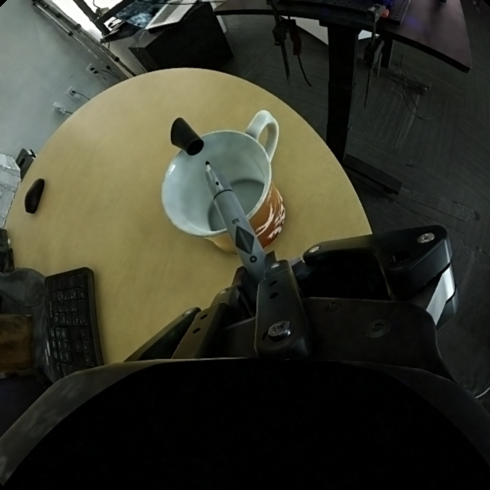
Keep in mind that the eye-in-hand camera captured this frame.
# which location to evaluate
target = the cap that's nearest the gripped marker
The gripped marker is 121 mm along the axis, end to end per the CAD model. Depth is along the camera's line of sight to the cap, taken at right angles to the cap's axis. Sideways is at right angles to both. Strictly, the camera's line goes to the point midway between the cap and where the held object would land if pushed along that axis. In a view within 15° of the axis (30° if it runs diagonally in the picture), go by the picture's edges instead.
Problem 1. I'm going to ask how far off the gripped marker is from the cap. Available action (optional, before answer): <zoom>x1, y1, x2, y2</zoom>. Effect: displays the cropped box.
<zoom>150, 90, 250, 190</zoom>
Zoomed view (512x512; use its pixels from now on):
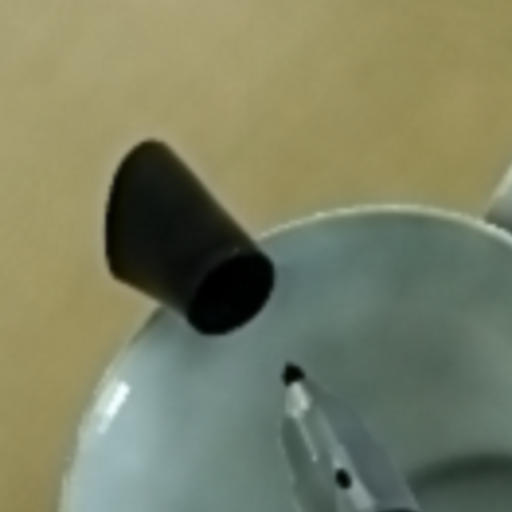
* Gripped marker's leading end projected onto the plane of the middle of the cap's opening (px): [234, 302]
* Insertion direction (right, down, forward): [-0.59, -0.75, 0.30]
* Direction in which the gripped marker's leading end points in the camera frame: [-0.41, -0.86, 0.31]
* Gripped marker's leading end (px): [285, 361]
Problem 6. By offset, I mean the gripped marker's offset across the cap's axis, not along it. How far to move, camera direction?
2 mm toward the camera.
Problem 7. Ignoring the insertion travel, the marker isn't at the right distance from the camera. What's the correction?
Bring it closer to the camera.
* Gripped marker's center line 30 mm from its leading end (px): [357, 510]
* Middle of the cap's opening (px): [231, 293]
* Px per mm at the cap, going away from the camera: 4.3
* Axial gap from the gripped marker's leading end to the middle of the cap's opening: 16 mm
